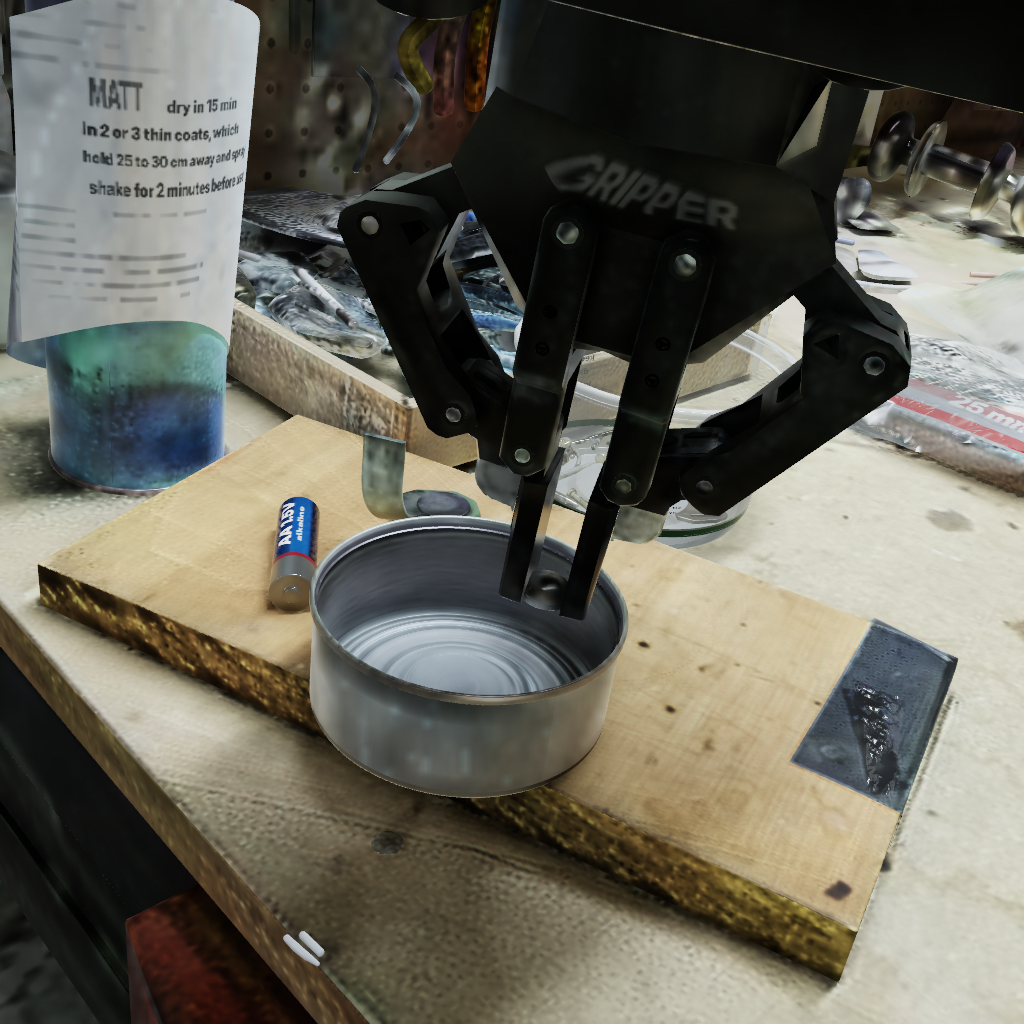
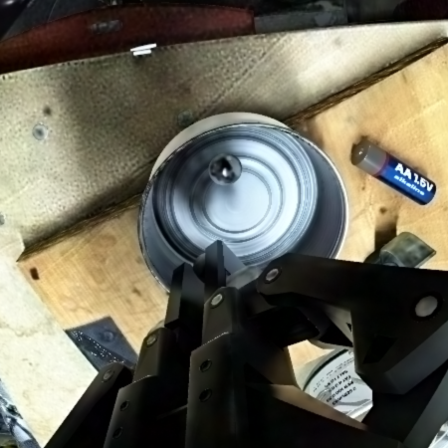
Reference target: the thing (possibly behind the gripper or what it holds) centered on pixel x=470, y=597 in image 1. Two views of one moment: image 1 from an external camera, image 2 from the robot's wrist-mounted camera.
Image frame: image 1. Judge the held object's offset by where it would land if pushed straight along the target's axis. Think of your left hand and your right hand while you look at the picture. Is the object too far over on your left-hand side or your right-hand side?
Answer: It's too far over on the right-hand side.

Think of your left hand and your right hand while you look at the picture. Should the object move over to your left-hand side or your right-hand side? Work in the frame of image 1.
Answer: It should move over to the left-hand side.

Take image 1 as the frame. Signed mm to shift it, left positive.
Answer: 19.5 mm

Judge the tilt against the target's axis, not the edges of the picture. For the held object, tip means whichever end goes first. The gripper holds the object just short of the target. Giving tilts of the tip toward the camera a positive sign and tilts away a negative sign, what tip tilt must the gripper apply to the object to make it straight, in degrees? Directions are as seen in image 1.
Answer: +2.6°

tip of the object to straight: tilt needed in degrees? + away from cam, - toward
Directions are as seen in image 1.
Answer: -2.6°

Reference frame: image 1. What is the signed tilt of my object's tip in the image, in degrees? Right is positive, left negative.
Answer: -3.8°

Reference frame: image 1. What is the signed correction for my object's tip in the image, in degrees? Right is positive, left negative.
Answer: 3.8°

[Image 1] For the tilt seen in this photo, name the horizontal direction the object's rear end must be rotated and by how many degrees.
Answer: Left, 3.8°

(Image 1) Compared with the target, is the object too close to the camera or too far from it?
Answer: Too close

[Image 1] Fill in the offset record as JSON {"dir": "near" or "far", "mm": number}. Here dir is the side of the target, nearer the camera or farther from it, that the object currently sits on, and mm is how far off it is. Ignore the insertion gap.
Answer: {"dir": "near", "mm": 2.5}
